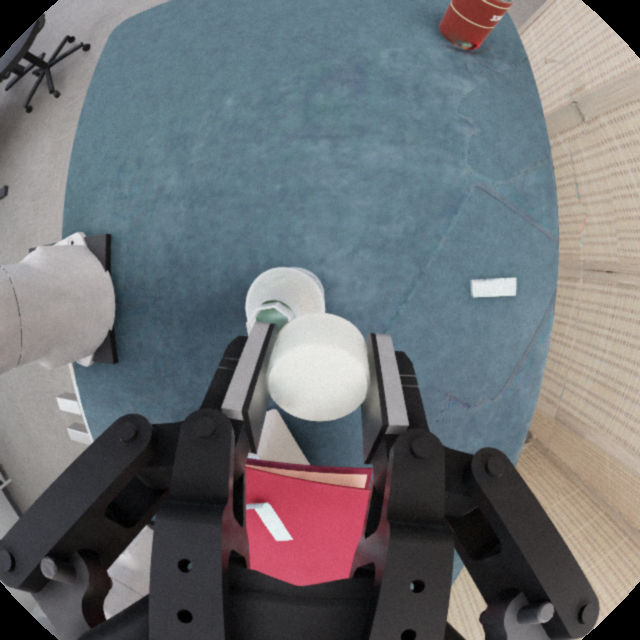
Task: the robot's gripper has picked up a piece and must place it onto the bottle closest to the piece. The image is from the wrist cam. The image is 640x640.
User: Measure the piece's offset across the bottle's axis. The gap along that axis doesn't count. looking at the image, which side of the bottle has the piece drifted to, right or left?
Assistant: right

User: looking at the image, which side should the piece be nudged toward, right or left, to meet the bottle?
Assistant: left

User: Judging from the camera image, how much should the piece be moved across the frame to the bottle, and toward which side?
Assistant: 27.4 mm toward the left

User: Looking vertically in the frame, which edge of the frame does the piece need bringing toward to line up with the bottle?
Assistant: The bottom edge

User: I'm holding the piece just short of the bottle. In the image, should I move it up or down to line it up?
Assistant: down

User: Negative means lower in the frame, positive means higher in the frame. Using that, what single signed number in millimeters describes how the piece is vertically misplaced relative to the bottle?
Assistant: +3.2 mm

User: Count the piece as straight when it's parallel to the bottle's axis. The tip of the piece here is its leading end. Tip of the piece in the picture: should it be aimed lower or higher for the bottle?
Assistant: lower

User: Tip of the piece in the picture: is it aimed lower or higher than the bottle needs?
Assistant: higher

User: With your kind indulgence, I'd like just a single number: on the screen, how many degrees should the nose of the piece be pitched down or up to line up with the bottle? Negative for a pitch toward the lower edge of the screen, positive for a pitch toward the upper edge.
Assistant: -17.9°
